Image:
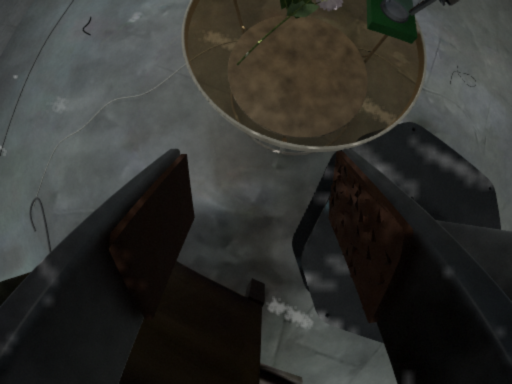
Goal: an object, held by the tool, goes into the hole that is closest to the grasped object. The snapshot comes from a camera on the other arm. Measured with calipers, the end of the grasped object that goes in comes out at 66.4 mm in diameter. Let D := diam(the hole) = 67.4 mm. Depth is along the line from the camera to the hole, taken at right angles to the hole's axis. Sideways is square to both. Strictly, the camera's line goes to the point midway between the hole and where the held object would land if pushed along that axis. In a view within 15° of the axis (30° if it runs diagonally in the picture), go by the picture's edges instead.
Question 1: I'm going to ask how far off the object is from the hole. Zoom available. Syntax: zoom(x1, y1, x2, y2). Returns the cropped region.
zoom(350, 0, 450, 100)
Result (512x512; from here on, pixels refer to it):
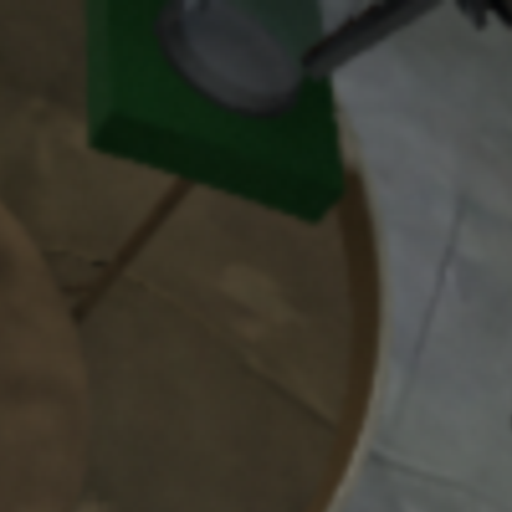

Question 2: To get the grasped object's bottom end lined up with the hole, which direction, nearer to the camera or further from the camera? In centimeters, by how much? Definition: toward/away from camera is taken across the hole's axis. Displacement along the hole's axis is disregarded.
Hard to tell from this view: probably between 1.60 cm nearer and 0.20 cm further. I'd look again from closer, or from another side.

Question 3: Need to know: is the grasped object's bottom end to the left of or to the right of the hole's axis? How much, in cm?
Hard to tell from this view: somewhere between 0.70 cm left and 0.40 cm right. A closer look or another angle would help.

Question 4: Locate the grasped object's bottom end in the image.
(240, 44)

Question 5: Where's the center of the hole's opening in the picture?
(229, 55)

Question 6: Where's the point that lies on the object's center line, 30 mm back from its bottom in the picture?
(266, 7)

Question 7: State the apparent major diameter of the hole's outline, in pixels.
143 px

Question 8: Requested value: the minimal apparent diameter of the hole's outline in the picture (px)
81 px

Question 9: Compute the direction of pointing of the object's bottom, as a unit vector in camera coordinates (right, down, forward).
[0.03, 0.03, 1.00]

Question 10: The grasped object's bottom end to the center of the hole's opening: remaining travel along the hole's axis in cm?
Can't tell exactly from this far: roughly 0.00 to 4.60 cm. A closer look would settle it.

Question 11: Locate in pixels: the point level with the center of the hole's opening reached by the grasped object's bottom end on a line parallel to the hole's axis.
(234, 54)
